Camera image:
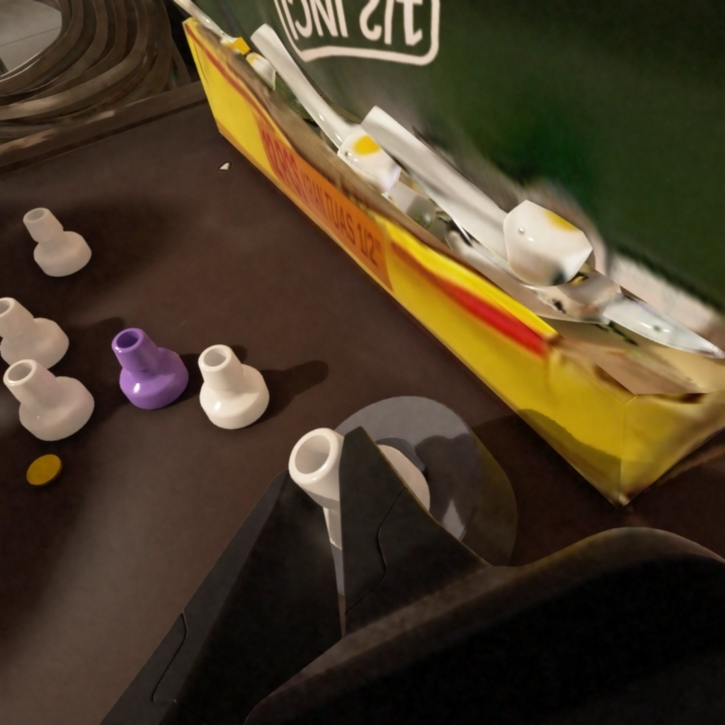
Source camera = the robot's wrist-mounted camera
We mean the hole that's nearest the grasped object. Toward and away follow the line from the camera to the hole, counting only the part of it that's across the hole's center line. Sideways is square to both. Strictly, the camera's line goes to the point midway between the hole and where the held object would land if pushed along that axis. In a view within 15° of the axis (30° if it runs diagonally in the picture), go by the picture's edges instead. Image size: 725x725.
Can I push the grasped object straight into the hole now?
Not yet. Shift the grasped object 4.0 mm toward the top of the picture and 7.3 mm to the far side. Then push it straight in.
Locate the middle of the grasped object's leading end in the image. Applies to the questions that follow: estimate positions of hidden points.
(382, 508)
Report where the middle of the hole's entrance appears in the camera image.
(379, 485)
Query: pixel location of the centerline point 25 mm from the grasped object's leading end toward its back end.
(321, 461)
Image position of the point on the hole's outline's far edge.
(349, 461)
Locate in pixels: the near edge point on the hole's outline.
(415, 512)
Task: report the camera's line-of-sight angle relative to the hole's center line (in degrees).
40°
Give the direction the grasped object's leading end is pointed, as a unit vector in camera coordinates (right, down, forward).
[0.51, 0.56, 0.65]
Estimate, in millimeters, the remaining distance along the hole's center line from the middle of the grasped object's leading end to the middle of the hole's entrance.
3.0 mm
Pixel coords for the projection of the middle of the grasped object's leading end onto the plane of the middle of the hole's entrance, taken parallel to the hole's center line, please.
(388, 513)
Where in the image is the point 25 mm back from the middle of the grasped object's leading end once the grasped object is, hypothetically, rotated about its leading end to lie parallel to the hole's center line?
(320, 460)
